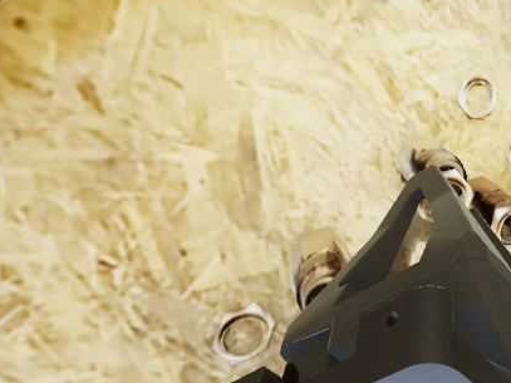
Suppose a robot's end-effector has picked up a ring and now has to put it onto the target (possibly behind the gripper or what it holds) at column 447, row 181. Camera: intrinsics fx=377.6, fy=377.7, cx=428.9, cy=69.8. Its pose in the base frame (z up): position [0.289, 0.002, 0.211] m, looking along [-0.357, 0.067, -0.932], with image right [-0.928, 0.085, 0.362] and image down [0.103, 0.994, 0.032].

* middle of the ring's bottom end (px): x=442, y=196
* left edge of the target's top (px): x=427, y=183
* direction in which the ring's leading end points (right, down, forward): [-0.19, -0.25, 0.95]
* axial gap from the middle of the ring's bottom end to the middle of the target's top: 9.2 mm
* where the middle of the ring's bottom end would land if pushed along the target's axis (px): x=434, y=189
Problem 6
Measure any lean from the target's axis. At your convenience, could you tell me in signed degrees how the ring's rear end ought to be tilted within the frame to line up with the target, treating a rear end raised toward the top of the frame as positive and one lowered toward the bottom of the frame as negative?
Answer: +13°
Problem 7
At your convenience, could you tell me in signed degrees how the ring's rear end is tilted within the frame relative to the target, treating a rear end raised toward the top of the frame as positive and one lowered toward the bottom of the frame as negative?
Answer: -13°
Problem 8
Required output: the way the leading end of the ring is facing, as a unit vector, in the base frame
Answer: [-0.19, -0.21, -0.96]
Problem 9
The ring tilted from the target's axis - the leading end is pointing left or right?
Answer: right
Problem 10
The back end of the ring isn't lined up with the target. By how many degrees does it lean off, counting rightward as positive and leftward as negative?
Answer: -10°
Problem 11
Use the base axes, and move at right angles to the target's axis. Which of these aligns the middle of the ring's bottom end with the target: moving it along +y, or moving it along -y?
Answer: -y
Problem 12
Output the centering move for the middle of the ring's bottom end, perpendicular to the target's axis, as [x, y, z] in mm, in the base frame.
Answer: [-7.1, -2.6, 0.0]
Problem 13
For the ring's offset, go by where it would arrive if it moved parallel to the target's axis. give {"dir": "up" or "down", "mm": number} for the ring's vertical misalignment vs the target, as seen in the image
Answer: {"dir": "down", "mm": 3.3}
